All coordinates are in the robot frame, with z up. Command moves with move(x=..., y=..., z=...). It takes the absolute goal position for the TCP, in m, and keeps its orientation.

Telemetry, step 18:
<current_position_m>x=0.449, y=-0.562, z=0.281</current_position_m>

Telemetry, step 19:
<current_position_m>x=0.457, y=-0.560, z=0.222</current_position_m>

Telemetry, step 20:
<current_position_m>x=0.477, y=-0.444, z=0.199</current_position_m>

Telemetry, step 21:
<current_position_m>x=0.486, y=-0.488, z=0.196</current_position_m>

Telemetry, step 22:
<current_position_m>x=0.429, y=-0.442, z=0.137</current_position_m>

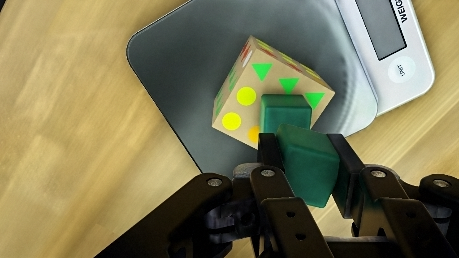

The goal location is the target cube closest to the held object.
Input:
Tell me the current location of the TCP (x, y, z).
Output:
x=0.429, y=-0.442, z=0.137
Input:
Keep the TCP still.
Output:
move(x=0.429, y=-0.442, z=0.137)
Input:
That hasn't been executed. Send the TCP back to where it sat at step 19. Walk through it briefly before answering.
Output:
Now at x=0.429, y=-0.442, z=0.137
Move by x=0.028, y=-0.118, z=0.085
x: 0.429 + 0.028 = 0.457
y: -0.442 - 0.118 = -0.560
z: 0.137 + 0.085 = 0.222
=> move(x=0.457, y=-0.560, z=0.222)
